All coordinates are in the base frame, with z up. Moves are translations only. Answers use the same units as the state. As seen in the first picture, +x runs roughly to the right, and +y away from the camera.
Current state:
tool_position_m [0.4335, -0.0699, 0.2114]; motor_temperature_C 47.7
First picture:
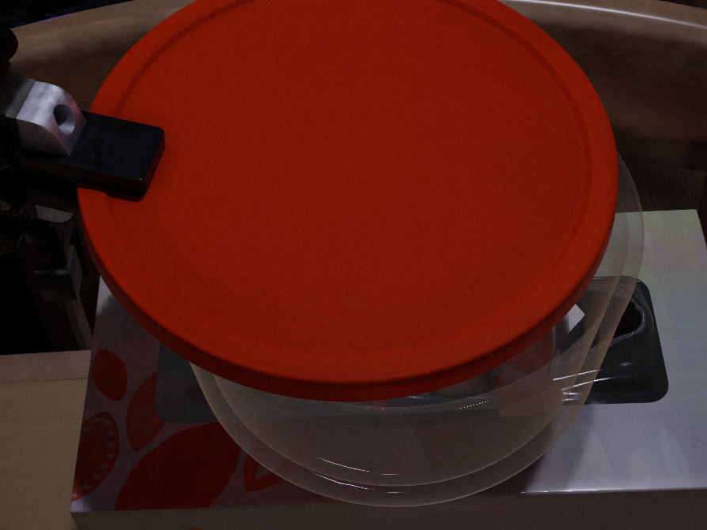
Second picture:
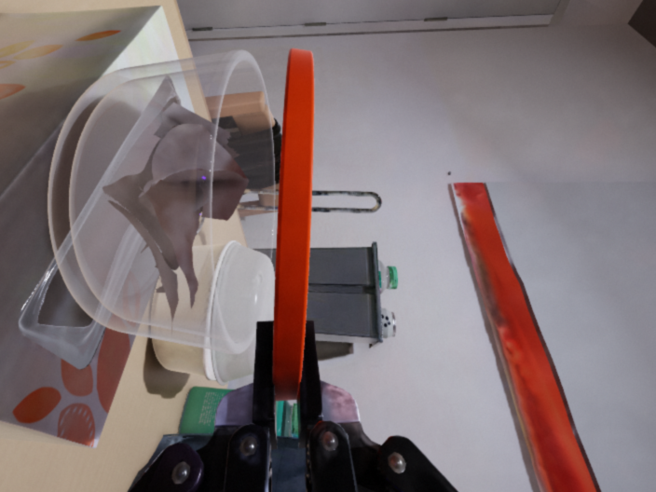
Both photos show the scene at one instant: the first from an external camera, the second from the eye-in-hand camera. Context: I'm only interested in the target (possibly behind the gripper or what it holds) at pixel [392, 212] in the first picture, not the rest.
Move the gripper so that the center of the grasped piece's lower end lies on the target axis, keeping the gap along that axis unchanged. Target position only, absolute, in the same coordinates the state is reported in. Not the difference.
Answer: [0.4472, -0.0722, 0.2114]
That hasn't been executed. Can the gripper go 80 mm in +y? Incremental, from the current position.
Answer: [0.0000, 0.0800, 0.0000]
